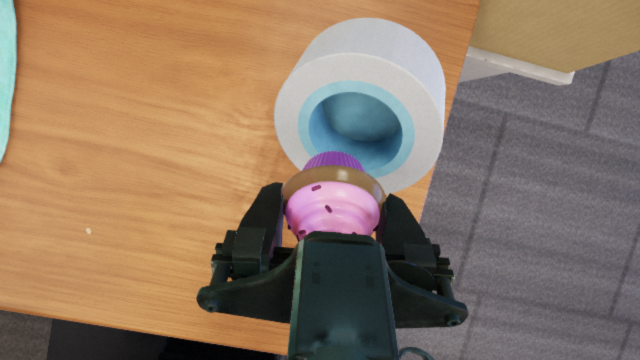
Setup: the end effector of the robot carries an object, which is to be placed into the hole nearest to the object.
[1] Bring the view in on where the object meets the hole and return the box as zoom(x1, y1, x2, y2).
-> zoom(180, 20, 430, 270)
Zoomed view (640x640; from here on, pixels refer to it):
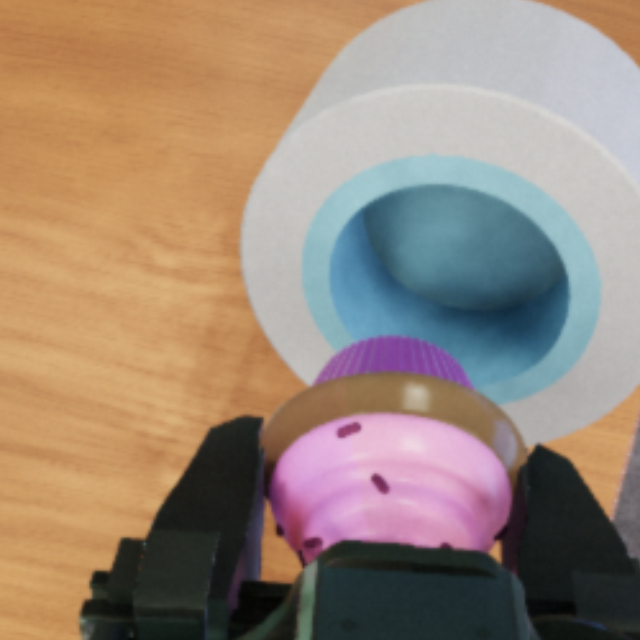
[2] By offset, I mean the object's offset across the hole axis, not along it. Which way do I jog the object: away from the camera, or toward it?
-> toward
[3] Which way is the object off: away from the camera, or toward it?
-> away
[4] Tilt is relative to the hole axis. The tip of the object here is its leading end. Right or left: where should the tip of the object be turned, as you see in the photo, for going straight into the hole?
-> right
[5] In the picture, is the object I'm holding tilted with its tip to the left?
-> Yes
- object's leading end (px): [393, 386]
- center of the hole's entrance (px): [446, 293]
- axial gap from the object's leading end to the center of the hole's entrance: 23.0 mm
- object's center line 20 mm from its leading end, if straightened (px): [370, 452]
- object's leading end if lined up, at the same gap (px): [424, 359]
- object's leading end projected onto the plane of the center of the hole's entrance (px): [416, 320]
